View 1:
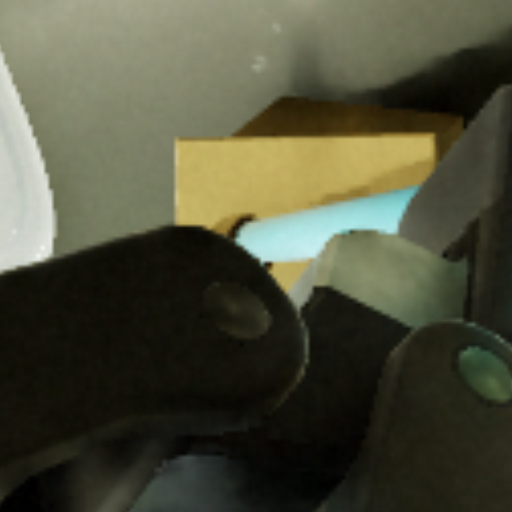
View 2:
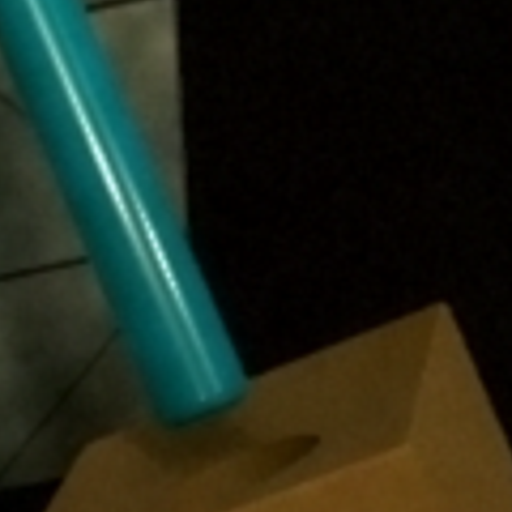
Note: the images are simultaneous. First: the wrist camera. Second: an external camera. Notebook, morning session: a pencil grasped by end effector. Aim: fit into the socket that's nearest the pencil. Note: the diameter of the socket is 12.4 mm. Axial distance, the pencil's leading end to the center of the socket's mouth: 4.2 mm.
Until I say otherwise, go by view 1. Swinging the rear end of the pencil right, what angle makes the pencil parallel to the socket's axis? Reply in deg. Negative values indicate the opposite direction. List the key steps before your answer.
Leading end at (256, 241)
50 mm back along its center line: (331, 230)
If it were straight, that would be at (218, 251)
The difference has a component of 110.7 px right
At about 7.17 px/mm, that's 110.7 / 7.17 = 15.4 mm
Its rear end leans asin(15.4 / 50) = 18° that way, so its leading end points left
Final answer: -18
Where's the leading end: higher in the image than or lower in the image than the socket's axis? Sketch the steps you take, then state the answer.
Leading end at (256, 241), socket at (241, 249)
Gap along the axis ≈ 4.2 mm
Pushed straight in, it lands at (259, 241)
Its miss has a component of 8.0 px up in the image
Scale that way ≈ 5.78 px/mm
Offset = 8.0 / 5.78 = 1.4 mm
Final answer: Higher
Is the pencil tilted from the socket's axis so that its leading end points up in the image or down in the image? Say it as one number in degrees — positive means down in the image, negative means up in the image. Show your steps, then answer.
Leading end at (256, 241)
50 mm back along its center line: (331, 230)
If it were straight, that would be at (218, 251)
The difference has a component of 20.6 px up in the image
At about 7.13 px/mm, that's 20.6 / 7.13 = 2.9 mm
Its rear end leans asin(2.9 / 50) = 3° that way, so its leading end points down in the image
Final answer: 3
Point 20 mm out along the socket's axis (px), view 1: (226, 252)
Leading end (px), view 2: (209, 417)
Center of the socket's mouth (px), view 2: (242, 470)
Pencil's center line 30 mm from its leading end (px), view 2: (60, 74)
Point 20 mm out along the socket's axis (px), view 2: (136, 236)
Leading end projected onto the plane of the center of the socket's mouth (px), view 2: (231, 465)
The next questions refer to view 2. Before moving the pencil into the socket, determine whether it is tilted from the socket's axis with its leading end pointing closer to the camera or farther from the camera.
Closer
